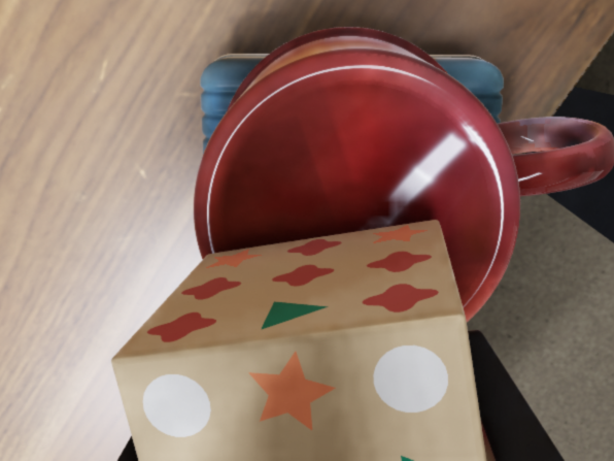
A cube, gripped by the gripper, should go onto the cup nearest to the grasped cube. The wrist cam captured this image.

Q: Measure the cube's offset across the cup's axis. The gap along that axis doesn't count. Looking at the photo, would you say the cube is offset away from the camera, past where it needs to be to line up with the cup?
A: Yes
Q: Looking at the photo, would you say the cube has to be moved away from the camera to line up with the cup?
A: No
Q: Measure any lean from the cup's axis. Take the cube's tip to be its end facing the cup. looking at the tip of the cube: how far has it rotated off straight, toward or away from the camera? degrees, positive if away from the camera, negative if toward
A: +2°
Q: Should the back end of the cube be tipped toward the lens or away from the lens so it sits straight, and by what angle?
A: Away from the lens, 2°
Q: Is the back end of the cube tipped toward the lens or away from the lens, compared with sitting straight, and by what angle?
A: Toward the lens, 2°
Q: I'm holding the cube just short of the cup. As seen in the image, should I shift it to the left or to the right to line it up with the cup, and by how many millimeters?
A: To the right, 6.7 mm
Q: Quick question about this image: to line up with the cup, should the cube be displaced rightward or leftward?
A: It should be displaced rightward.
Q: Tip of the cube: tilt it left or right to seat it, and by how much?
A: Left by 6°
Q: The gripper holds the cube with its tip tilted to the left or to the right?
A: The tip is tilted to the right.
